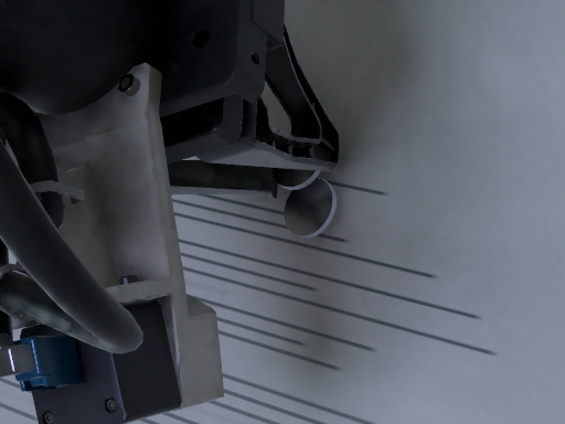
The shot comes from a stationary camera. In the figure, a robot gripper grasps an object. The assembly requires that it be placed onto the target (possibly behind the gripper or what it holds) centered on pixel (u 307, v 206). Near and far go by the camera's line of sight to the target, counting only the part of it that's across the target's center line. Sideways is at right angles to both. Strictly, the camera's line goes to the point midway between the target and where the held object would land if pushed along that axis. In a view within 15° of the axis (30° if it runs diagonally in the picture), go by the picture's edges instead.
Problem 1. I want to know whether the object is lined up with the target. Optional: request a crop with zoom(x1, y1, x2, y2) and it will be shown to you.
zoom(210, 90, 420, 300)
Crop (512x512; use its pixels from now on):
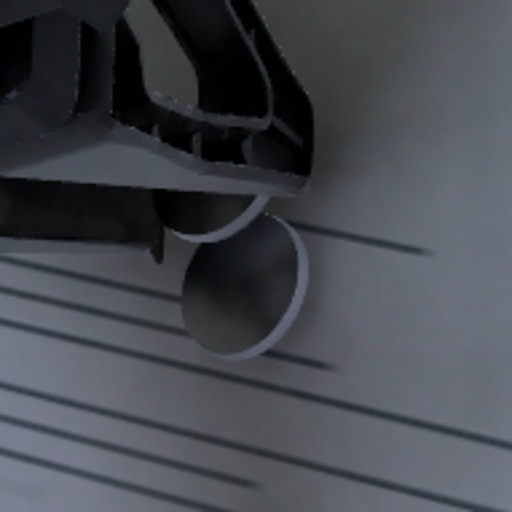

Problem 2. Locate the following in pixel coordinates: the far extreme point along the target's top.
(189, 257)

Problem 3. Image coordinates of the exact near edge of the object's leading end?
(273, 201)

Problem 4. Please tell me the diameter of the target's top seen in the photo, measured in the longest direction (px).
150

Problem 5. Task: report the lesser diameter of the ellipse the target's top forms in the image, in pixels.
109

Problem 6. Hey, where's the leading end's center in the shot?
(224, 177)

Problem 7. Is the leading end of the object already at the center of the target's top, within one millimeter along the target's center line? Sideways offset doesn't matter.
Yes

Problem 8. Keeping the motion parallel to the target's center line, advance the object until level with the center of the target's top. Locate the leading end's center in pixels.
(228, 179)

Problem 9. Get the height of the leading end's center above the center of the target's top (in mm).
0.9

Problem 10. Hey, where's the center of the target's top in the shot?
(238, 283)

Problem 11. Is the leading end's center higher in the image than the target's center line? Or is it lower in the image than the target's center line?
Higher

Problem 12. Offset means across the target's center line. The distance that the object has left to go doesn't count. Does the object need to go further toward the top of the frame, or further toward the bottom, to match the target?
Further toward the bottom

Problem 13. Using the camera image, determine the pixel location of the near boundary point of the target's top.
(289, 309)

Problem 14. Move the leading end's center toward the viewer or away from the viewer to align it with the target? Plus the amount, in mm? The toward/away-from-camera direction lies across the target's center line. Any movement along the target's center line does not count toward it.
10.0 mm toward

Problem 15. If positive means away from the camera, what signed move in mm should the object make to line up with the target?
-10.0 mm
